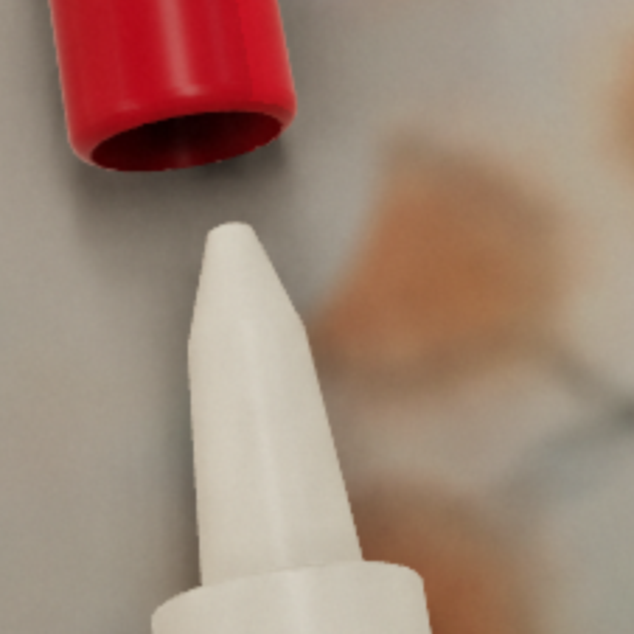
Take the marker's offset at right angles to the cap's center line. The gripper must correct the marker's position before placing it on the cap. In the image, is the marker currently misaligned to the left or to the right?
To the right
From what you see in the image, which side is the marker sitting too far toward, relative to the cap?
The right
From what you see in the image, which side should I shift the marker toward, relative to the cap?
The left
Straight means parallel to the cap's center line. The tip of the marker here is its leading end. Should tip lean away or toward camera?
toward
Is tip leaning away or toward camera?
away
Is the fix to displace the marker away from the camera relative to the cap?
Yes
